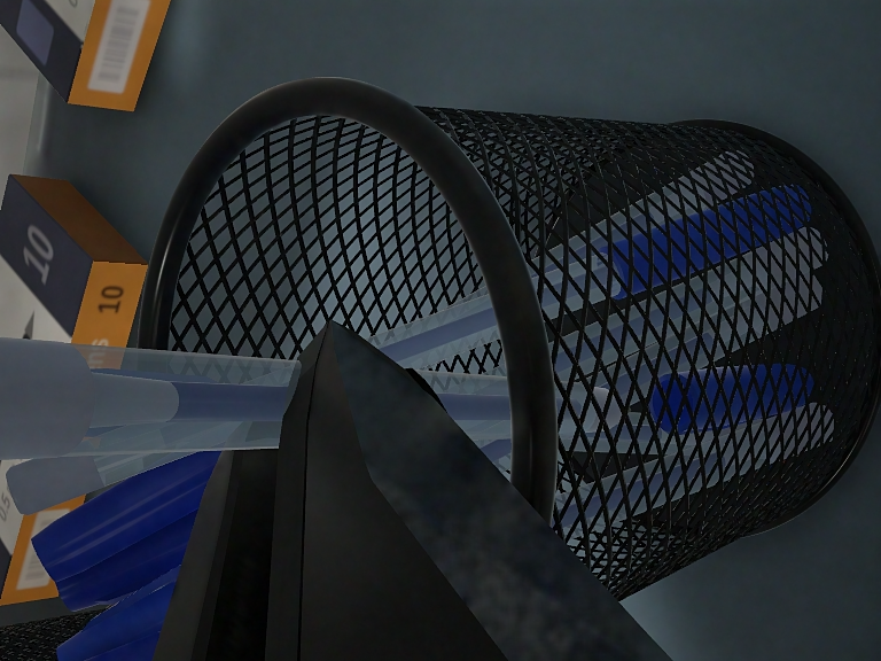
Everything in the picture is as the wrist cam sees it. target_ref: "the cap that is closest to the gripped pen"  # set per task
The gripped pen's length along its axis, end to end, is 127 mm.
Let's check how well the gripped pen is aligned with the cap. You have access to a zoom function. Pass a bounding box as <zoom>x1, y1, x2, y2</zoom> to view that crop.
<zoom>430, 310, 690, 570</zoom>
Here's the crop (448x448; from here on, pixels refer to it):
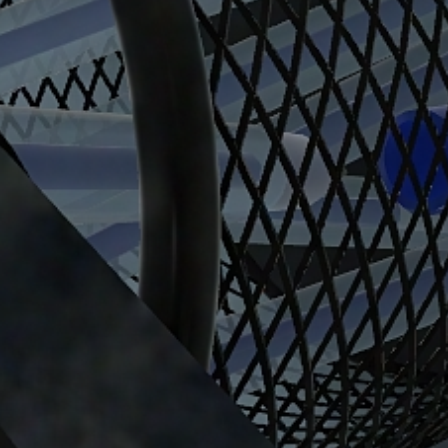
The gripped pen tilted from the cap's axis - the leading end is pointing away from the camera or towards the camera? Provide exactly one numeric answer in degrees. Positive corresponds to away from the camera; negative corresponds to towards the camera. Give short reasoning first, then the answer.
If it were straight, the gripped pen would be seen about 37° from end-on
It's seen about 18° from end-on
Its rear end leans 37 - 18 = 19° towards the camera, so its leading end points away from the camera
Answer: 19
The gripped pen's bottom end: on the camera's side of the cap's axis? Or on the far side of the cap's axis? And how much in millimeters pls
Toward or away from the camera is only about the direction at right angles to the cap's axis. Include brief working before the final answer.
Leading end at [344, 172], cap at [418, 160]
Gap along the axis ≈ 2.8 mm
Pushed straight in, it lands at [362, 169]
Its miss has a component of 57.3 px away from the camera
Scale that way ≈ 8.99 px/mm
Offset = 57.3 / 8.99 = 6.4 mm
Answer: 6.4 mm to the far side
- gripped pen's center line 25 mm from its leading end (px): [243, 170]
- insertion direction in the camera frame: [0.73, -0.04, 0.69]
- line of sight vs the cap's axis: 35°
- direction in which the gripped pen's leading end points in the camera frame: [0.48, 0.07, 0.88]
